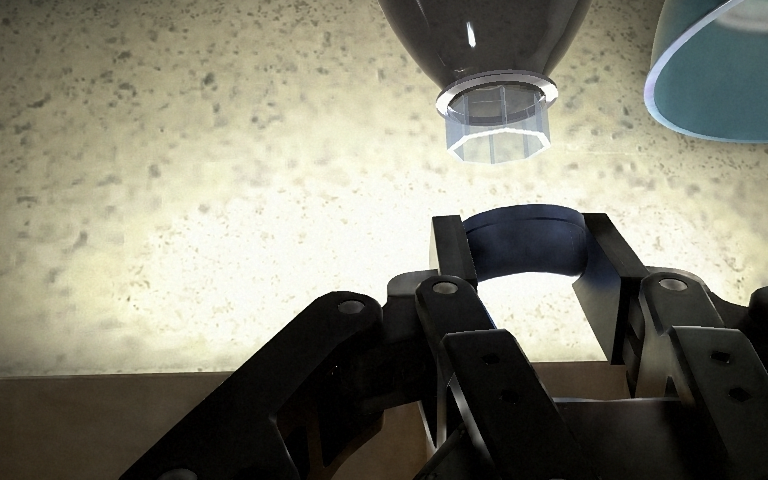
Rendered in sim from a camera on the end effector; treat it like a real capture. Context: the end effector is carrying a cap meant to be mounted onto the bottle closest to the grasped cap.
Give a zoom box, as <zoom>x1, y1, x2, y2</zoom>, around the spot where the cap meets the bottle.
<zoom>370, 60, 650, 340</zoom>
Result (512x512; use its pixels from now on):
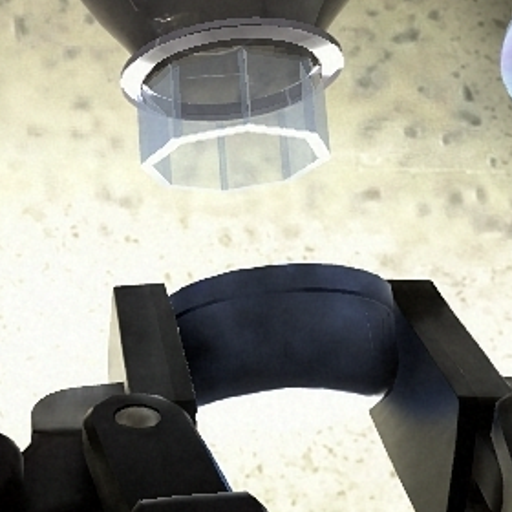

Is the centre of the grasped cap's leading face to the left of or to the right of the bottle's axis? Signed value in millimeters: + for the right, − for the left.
3.6

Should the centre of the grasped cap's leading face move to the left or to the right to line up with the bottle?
left

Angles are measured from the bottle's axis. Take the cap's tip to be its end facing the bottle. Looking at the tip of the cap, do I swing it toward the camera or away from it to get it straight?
Toward

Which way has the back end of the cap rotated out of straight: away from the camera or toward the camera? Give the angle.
Toward the camera, 4°

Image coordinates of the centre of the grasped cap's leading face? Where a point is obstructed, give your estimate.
(271, 303)

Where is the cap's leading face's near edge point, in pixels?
(269, 263)

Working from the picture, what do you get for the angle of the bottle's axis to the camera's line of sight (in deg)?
69°

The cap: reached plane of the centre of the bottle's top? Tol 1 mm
no

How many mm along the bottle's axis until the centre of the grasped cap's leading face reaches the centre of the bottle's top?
21.1 mm

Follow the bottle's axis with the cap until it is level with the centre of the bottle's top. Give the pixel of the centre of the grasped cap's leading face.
(261, 159)

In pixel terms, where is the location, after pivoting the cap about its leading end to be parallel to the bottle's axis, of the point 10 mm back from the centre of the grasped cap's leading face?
(276, 374)
